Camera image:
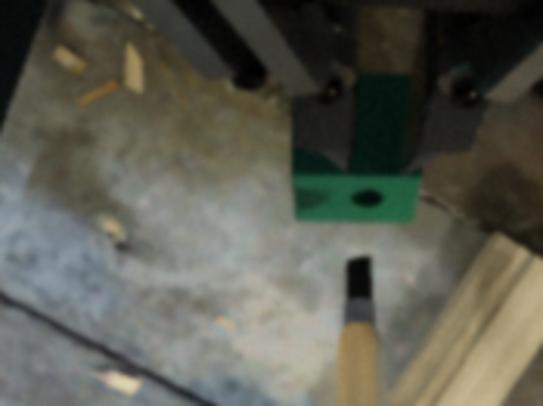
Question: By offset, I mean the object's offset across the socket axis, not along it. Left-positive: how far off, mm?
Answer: 2.5 mm
